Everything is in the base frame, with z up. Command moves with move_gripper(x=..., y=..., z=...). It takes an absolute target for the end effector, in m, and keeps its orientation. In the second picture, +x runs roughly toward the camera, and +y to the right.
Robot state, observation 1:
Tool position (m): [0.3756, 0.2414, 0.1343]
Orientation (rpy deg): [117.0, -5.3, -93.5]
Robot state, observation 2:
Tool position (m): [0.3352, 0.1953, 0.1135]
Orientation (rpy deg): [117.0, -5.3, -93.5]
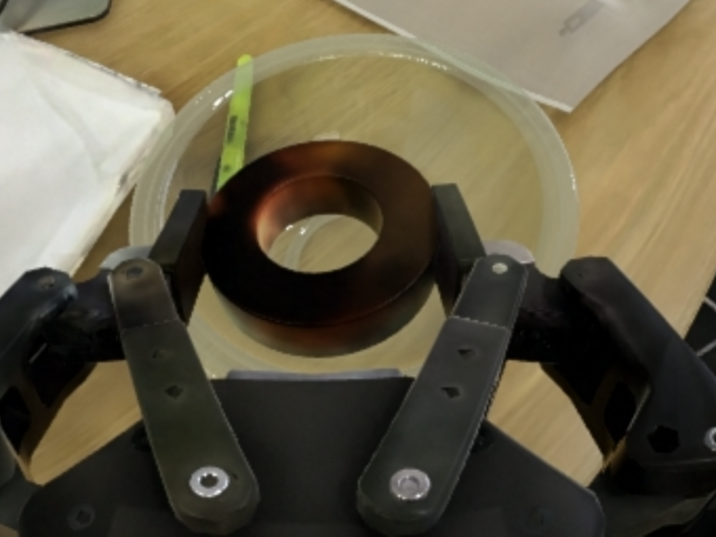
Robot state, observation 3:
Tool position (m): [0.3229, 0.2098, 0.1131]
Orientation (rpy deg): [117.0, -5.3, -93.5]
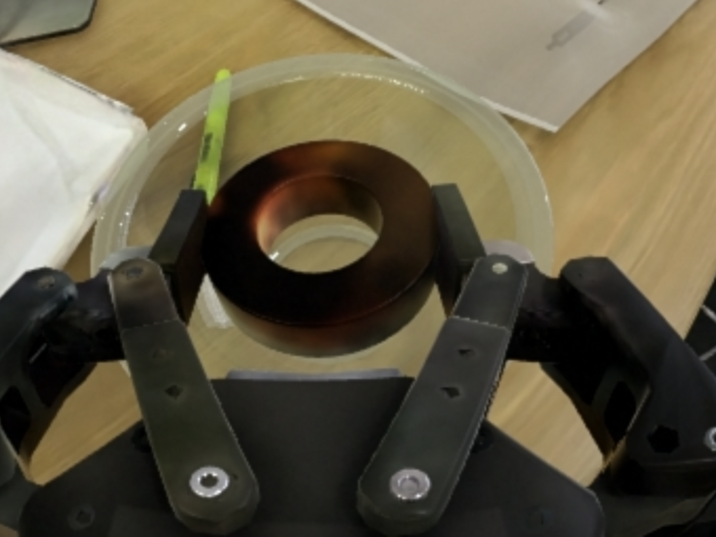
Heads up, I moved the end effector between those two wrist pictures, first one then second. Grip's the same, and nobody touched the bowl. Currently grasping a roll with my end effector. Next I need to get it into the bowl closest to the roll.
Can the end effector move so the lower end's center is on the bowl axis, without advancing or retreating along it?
move_gripper(x=0.2893, y=0.2065, z=0.1131)
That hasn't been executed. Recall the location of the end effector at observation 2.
[0.3352, 0.1953, 0.1135]
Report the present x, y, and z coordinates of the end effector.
[0.3229, 0.2098, 0.1131]
